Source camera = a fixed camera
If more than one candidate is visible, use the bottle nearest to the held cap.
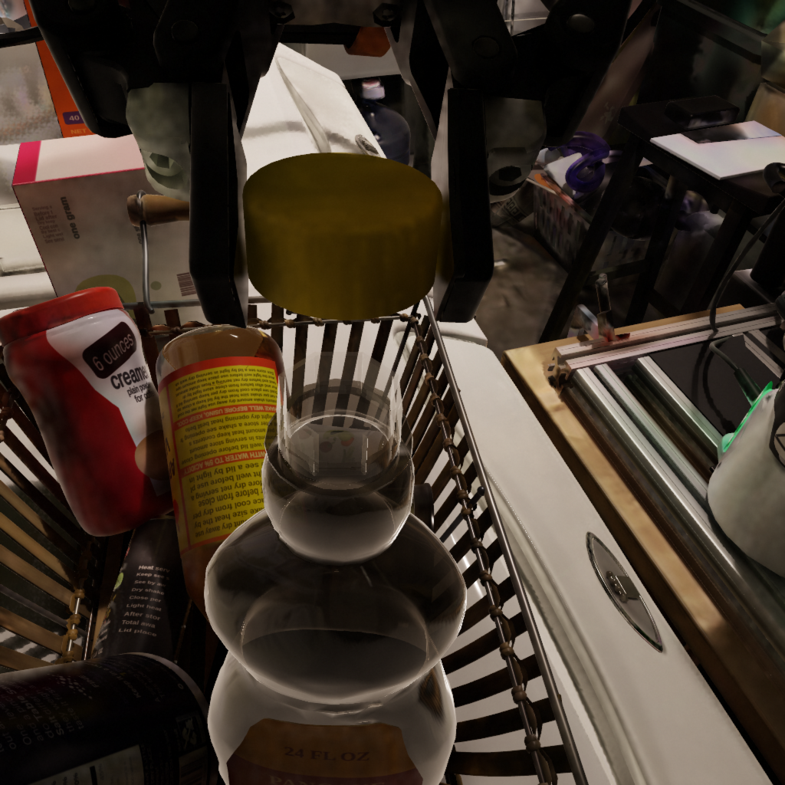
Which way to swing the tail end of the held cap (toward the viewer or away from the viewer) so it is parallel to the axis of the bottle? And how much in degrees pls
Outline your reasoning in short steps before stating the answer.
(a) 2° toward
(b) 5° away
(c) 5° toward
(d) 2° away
If it were straight, the held cap would be seen about 56° from end-on
It's seen about 61° from end-on
Its tail end leans 61 - 56 = 5° away from the viewer, so its bottom points toward the viewer
Final answer: c

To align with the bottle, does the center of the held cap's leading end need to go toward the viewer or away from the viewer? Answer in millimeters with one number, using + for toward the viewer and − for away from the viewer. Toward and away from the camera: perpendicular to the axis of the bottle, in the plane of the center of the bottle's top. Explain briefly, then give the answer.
Bottom at (342, 270), bottle at (339, 391)
Gap along the axis ≈ 32.8 mm
Pushed straight on, it lands at (341, 396)
Its miss has a component of 5.0 px toward the viewer
Scale that way ≈ 3.18 px/mm
Offset = 5.0 / 3.18 = 1.6 mm
Final answer: -1.6
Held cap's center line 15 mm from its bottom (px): (343, 192)
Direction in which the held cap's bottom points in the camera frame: [-0.06, 0.77, 0.63]
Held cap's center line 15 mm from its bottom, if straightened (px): (342, 195)
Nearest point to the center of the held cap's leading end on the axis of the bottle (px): (340, 265)
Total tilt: 5°
